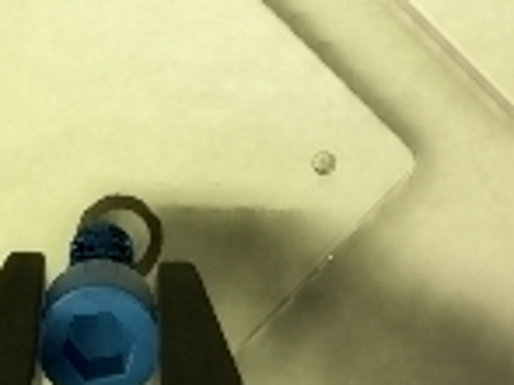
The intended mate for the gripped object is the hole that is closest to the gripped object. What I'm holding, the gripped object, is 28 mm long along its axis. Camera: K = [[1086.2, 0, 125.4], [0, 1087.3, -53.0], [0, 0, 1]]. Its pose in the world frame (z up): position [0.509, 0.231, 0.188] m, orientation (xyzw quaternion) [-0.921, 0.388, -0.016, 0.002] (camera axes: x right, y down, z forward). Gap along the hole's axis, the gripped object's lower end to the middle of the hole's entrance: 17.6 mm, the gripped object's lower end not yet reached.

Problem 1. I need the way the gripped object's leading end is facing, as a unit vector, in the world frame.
[0.07, 0.04, -1.00]
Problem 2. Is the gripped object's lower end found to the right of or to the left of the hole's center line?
left
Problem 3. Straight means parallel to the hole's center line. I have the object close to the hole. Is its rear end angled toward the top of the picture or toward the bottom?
Bottom
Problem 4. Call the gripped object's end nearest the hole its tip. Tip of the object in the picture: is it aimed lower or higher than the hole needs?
higher
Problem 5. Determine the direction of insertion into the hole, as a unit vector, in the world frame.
[0.00, 0.00, -1.00]
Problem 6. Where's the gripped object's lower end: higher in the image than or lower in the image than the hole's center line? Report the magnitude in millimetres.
higher, 2.8 mm
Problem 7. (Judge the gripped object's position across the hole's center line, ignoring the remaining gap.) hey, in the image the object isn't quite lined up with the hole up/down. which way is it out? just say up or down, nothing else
up
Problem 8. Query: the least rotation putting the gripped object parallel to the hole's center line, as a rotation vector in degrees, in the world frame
[-2, 4, 0]
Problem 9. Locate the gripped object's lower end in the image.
(102, 251)
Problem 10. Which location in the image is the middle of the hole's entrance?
(119, 239)
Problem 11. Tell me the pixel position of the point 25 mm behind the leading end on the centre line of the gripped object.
(99, 333)
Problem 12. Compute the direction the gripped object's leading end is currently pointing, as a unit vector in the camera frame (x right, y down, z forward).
[-0.01, -0.07, 1.00]
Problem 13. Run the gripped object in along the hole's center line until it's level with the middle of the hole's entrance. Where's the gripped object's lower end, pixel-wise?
(101, 219)
